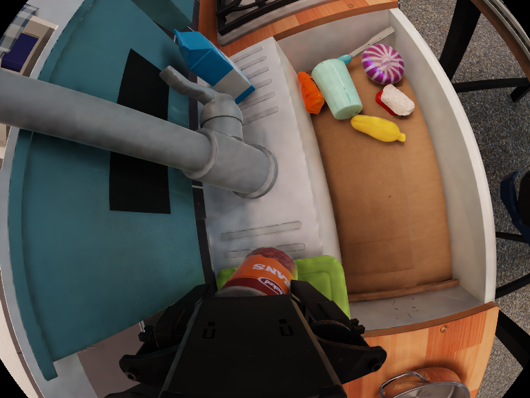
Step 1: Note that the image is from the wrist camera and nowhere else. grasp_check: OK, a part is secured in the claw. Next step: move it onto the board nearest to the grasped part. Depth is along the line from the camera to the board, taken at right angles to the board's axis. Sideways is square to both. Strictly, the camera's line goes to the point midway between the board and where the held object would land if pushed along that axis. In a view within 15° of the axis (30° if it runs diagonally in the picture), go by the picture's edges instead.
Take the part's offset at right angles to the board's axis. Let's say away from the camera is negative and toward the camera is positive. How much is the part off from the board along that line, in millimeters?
+26.3 mm
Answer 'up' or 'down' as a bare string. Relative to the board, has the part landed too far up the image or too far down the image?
up
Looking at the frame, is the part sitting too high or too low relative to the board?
Too high
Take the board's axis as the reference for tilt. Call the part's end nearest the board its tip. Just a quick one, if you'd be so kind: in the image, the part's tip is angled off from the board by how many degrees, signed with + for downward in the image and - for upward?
-17°
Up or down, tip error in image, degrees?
Up 17°
